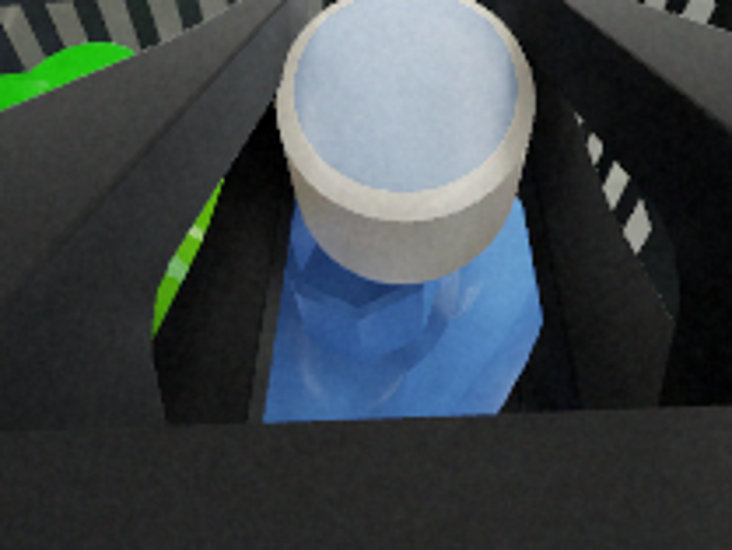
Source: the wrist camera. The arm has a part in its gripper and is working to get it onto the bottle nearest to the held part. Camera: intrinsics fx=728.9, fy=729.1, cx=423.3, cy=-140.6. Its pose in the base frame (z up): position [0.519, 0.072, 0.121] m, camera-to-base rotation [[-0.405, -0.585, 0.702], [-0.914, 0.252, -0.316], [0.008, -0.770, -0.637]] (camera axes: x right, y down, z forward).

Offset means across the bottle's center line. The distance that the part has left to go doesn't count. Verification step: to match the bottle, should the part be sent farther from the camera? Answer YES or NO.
NO
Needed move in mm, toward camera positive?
1 mm
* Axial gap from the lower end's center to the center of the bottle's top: 14 mm
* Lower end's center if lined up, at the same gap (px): (356,178)
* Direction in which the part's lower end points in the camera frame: [-0.01, 0.73, 0.68]
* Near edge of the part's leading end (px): (416,286)
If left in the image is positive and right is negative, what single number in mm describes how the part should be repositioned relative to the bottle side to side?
+7 mm
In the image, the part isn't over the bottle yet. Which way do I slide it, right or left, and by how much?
Left, 7 mm
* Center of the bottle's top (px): (361,225)
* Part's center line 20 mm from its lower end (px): (405,86)
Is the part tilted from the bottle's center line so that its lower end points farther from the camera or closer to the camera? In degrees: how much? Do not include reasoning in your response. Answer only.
Farther, 3°
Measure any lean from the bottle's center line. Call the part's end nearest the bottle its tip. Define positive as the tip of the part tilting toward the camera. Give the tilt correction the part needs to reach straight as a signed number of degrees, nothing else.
3
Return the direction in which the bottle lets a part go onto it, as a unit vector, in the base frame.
[0.00, 0.00, -1.00]
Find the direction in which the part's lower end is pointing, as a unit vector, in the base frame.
[0.06, -0.02, -1.00]
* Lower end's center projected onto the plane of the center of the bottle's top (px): (407,212)
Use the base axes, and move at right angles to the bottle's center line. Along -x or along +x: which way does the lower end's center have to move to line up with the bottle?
+x
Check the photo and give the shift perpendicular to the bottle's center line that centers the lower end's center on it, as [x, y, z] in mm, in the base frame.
[0.9, 6.8, 0.0]
